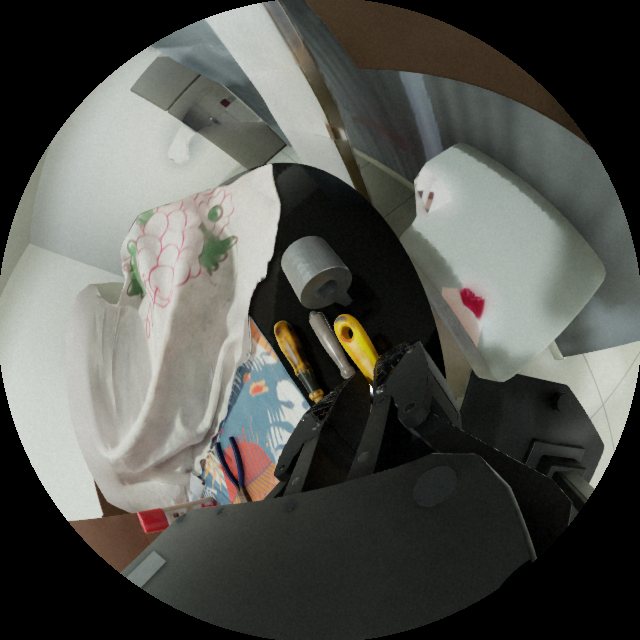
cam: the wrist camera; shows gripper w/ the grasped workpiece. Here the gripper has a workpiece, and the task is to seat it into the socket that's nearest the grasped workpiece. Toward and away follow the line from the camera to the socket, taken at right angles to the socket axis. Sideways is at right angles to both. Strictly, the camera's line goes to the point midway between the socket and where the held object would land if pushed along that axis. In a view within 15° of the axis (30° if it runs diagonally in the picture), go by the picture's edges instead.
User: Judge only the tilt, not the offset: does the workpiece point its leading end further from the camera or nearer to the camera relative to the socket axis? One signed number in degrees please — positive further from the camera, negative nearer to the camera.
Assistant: -4.5

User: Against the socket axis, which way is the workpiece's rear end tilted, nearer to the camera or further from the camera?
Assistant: further

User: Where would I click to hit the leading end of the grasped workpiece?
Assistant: (339, 315)

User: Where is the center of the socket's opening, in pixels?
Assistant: (327, 289)

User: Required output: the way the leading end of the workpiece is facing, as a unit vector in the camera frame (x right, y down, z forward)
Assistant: [-0.47, -0.78, 0.41]

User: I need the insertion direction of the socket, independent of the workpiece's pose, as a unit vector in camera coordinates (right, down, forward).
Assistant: [-0.44, -0.76, 0.48]

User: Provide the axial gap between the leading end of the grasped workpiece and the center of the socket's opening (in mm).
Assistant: 25.5

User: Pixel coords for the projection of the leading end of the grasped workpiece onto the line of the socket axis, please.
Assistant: (342, 313)

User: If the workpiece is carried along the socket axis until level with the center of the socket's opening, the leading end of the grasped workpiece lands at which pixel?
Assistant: (323, 292)
